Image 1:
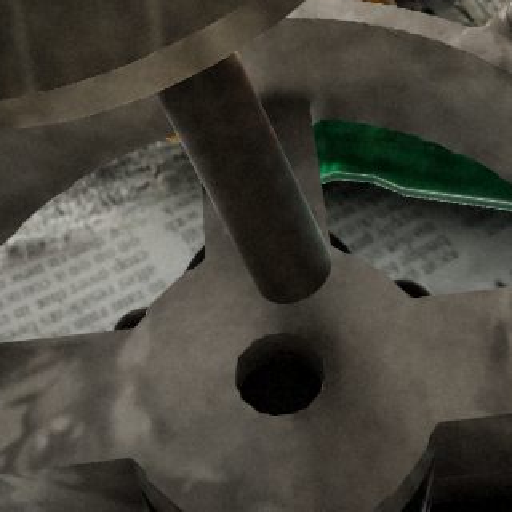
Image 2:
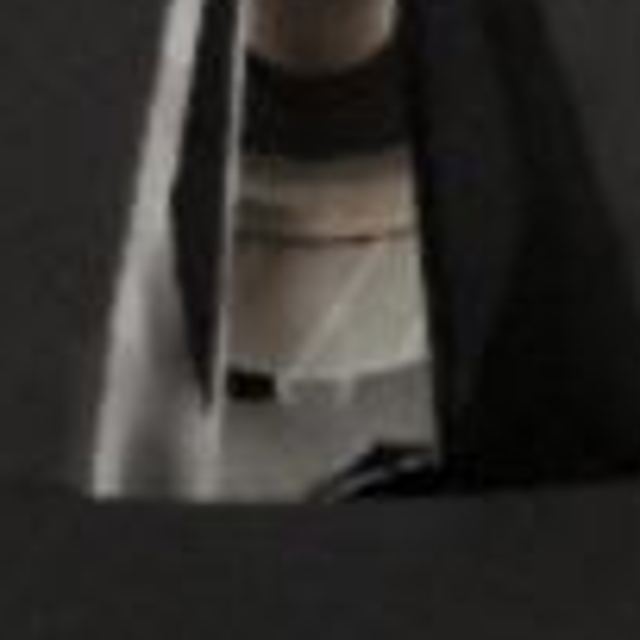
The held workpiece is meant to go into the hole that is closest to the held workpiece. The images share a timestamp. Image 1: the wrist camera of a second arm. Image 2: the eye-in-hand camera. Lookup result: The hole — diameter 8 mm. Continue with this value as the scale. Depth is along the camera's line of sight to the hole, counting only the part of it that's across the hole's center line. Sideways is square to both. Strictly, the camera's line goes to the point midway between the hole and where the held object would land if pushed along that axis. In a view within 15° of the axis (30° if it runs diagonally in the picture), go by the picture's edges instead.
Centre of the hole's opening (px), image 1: (279,373)
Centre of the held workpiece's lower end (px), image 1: (293,270)
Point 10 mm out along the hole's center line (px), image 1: (274,308)
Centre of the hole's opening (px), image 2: (252,369)
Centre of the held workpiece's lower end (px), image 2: (314,386)
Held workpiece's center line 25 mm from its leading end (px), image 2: (314,271)
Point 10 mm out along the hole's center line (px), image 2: (234,347)
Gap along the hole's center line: 4.5 mm
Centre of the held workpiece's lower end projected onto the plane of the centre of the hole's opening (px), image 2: (320,395)
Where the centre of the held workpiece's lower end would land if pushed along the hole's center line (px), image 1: (295,298)
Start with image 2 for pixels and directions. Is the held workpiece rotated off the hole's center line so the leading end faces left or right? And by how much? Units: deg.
15° left
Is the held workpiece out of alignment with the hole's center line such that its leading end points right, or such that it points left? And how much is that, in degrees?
15° left
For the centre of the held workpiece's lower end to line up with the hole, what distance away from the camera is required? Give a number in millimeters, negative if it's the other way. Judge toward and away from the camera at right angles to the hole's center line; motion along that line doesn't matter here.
7.0
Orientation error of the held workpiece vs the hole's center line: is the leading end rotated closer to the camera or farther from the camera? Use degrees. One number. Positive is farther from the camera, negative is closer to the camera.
-8
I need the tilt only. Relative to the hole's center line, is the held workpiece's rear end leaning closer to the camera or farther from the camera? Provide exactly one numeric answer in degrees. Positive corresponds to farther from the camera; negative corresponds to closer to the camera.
8
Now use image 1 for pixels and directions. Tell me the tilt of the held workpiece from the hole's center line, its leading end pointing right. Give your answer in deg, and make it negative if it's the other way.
16
